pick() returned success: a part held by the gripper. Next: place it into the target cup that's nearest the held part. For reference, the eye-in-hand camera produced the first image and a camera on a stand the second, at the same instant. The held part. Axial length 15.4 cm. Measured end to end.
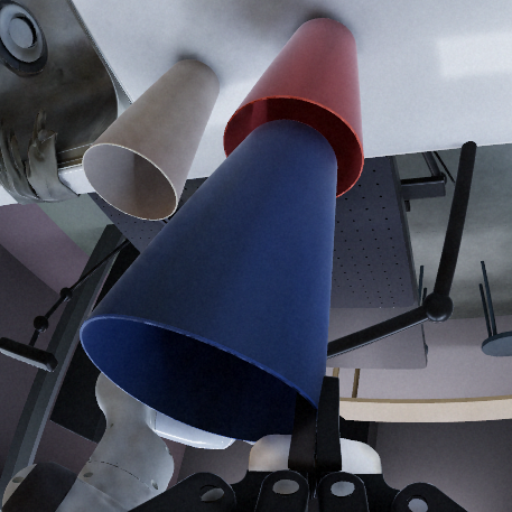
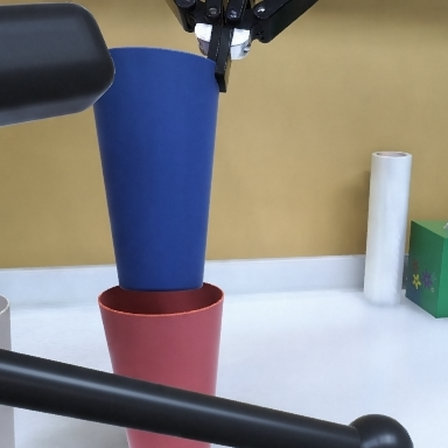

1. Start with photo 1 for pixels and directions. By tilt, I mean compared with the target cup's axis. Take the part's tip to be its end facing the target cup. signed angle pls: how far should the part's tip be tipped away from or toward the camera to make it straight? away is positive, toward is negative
-11°

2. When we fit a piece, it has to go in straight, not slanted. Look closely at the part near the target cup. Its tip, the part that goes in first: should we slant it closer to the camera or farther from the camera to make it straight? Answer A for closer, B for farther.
A

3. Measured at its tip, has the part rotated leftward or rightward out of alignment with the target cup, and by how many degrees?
Rightward, 4°

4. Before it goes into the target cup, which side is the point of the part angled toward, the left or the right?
It's angled toward the right.
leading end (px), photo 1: [289, 161]
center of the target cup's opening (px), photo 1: [291, 155]
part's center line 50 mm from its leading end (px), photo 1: [268, 211]
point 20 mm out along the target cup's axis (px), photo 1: [285, 178]
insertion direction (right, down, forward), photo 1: [0.15, -0.73, 0.67]
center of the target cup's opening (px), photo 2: [162, 295]
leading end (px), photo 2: [161, 288]
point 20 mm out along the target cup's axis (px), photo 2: [160, 269]
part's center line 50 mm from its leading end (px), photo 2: [159, 219]
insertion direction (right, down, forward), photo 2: [-0.03, 0.93, 0.36]
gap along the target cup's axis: 5.8 mm
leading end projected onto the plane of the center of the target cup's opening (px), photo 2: [162, 295]
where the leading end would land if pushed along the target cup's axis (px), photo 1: [291, 155]

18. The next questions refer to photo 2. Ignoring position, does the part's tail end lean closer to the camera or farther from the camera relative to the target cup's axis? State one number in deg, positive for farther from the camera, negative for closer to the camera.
11
